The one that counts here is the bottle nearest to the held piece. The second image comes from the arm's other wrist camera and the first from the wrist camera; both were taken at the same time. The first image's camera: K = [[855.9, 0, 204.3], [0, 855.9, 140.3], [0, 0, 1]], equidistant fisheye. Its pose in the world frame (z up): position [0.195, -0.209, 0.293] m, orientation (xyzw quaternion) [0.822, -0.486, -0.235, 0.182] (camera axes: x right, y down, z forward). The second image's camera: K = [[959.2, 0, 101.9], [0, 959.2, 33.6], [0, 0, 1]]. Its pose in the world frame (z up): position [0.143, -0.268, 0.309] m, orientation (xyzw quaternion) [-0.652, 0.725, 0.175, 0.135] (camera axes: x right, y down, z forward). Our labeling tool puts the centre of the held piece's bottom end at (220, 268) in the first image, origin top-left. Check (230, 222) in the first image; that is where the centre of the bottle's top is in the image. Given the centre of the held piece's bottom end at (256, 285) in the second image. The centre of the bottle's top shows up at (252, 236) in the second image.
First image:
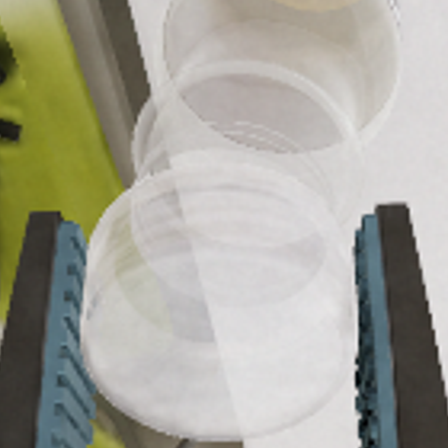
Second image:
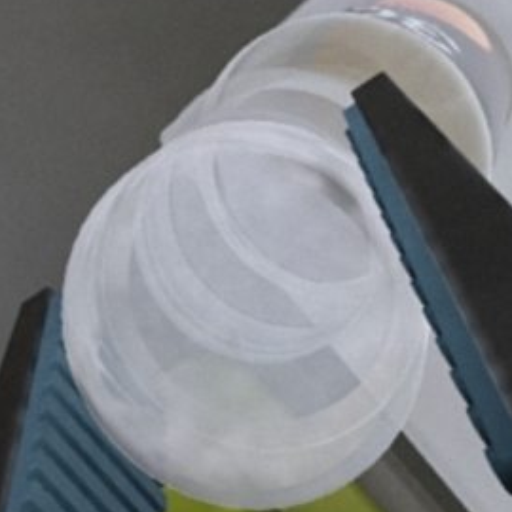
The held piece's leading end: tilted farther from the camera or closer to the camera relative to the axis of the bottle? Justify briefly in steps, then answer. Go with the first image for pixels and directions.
Leading end at (220, 268)
20 mm back along its center line: (219, 358)
If it were straight, that would be at (192, 358)
The difference has a component of 5.7 px closer to the camera
At about 4.64 px/mm, that's 5.7 / 4.64 = 1.2 mm
Its tail end leans asin(1.2 / 20) = 3° that way, so its leading end points farther from the camera
Answer: farther

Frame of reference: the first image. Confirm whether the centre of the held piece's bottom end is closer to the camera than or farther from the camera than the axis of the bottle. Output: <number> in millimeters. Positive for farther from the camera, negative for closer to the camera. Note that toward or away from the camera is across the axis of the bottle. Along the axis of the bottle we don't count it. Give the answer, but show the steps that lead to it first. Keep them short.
The first image: leading end at (220, 268), bottle at (230, 222)
The second image: leading end at (256, 285), bottle at (252, 236)
Let g be the gap along the axis, d the offset away from the first image's camera, and s the offset to the right in the first image
s ≈ 0.6 mm
In the first image it looks 7.6 mm out along the axis: 0.63 g + 0.77 d = 7.6
In the second image it looks 4.7 mm across the axis (down is positive): 0.89 d + 0.45 s = 4.7
Solving: g = 6.0 mm, d = 5.0 mm
Answer: 5.0
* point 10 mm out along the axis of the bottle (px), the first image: (218, 261)
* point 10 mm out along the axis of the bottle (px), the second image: (229, 258)
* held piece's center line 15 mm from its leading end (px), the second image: (238, 314)
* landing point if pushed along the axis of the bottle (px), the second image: (268, 272)
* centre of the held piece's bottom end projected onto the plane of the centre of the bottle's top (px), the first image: (227, 245)
